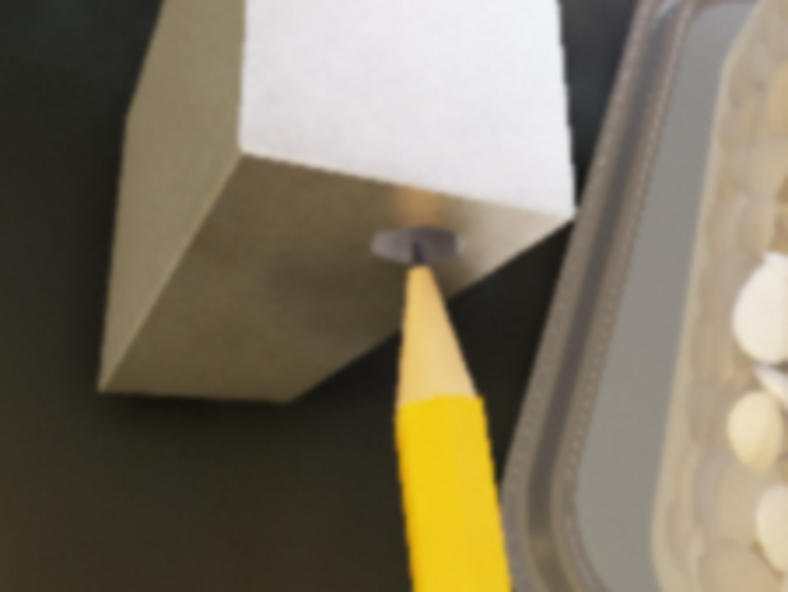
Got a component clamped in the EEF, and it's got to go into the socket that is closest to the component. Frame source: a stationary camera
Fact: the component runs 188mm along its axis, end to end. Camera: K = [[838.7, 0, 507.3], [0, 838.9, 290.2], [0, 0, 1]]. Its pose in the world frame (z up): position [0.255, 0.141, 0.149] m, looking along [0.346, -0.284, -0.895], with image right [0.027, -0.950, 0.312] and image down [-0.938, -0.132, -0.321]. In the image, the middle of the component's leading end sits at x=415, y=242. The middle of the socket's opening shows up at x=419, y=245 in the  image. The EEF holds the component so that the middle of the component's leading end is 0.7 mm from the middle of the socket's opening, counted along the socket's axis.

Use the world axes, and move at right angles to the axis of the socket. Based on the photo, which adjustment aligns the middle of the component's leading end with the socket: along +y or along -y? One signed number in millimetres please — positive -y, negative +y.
0.9
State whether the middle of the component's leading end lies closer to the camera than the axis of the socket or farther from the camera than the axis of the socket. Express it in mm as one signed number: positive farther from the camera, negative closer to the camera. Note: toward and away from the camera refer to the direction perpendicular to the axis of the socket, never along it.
-2.5
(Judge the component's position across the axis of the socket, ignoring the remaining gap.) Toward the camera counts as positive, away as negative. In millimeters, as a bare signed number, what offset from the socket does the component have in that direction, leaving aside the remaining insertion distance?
2.5
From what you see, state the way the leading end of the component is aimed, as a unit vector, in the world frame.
[0.98, 0.17, -0.08]
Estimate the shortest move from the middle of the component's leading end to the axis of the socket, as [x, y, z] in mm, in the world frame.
[0.1, -0.9, -2.4]
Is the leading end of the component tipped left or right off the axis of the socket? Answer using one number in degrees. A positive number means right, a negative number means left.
-6
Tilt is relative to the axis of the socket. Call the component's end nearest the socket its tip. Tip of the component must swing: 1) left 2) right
2
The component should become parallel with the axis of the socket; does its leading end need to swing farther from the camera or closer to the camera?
closer
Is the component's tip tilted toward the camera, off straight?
No.
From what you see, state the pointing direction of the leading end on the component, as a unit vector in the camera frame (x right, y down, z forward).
[-0.16, -0.92, 0.36]
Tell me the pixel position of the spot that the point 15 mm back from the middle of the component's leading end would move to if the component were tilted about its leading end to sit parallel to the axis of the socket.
x=419, y=400
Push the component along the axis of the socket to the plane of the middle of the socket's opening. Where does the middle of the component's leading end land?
x=415, y=235
